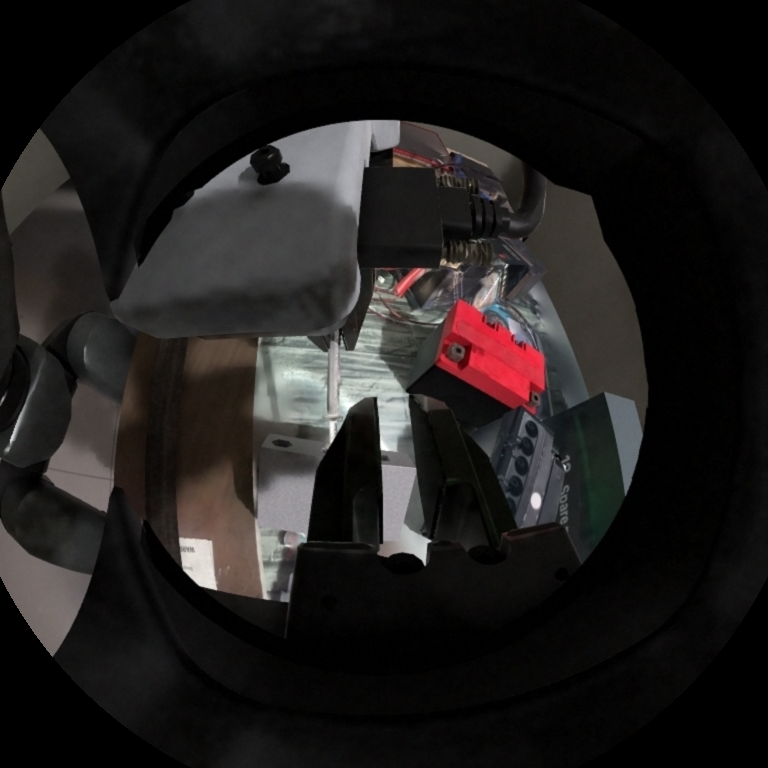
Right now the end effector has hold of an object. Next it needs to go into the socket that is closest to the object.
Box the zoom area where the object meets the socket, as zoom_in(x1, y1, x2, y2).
zoom_in(270, 370, 390, 490)
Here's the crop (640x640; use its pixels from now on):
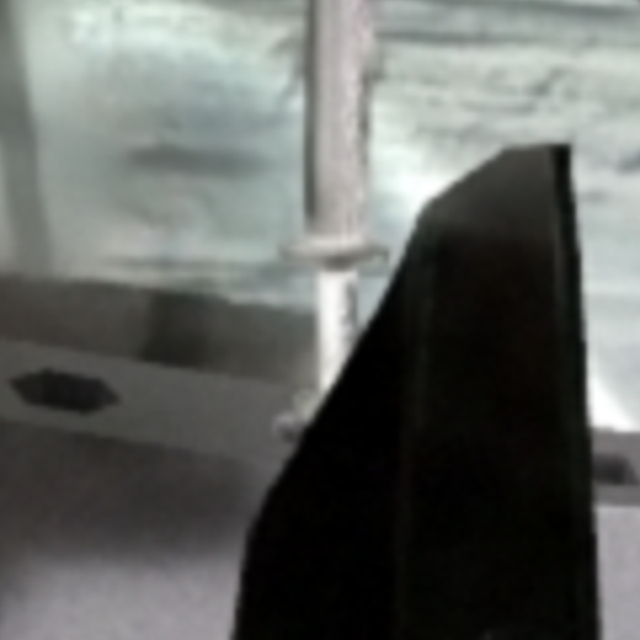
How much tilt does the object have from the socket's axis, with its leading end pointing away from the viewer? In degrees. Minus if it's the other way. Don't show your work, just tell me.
-4
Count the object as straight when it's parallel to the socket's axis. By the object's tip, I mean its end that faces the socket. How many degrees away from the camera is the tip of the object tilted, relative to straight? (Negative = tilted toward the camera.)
-4°
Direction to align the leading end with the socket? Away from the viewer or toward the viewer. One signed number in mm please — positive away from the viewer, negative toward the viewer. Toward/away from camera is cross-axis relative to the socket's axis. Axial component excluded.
6
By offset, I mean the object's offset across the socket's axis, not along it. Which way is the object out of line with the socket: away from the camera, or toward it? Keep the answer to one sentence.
It is out of line toward the camera.
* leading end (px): x=337, y=411
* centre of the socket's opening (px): x=331, y=433
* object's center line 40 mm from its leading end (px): x=339, y=50
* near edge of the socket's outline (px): x=327, y=455
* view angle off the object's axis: 74°
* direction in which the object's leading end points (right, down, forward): [-0.03, 1.00, 0.07]
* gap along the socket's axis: 5 mm
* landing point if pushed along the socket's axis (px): x=331, y=453
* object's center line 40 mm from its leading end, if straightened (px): x=395, y=57
